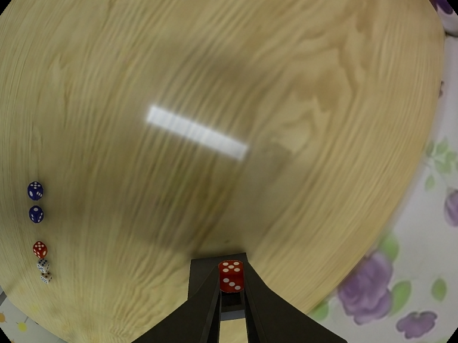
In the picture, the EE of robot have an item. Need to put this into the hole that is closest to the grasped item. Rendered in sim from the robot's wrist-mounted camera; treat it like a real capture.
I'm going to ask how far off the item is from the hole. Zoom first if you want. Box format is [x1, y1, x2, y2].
[190, 243, 290, 343]
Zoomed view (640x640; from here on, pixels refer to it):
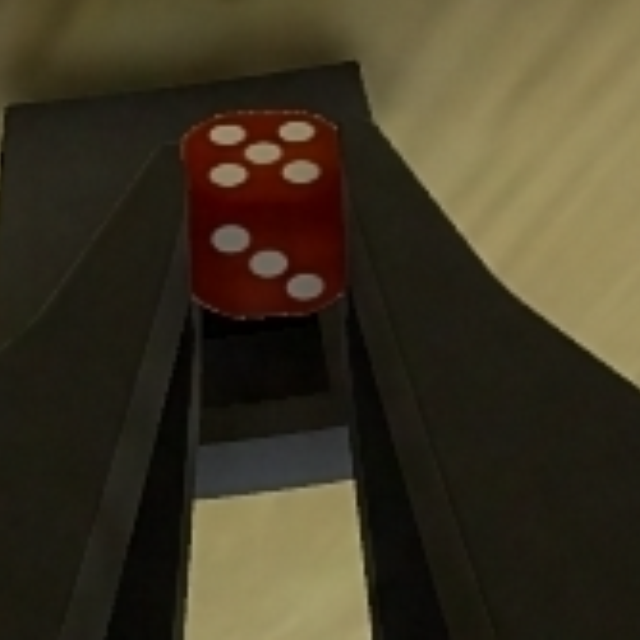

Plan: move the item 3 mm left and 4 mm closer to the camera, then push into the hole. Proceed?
Not yet. That move goes the wrong way. Swing the item's rear end 7° left and 10° closer to the camera, pivoting on its leading end. Roll it 3° counterclockwise, as seen from its rear end. Move the item 3 mm left and 4 mm farther from the camera. Then slide it straight in.
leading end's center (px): (267, 269)
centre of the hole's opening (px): (250, 345)
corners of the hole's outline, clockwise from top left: (175, 300), (312, 282), (331, 391), (182, 411)
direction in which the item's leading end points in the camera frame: [0.03, 0.99, 0.14]
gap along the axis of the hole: 17 mm
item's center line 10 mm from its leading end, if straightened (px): (253, 201)
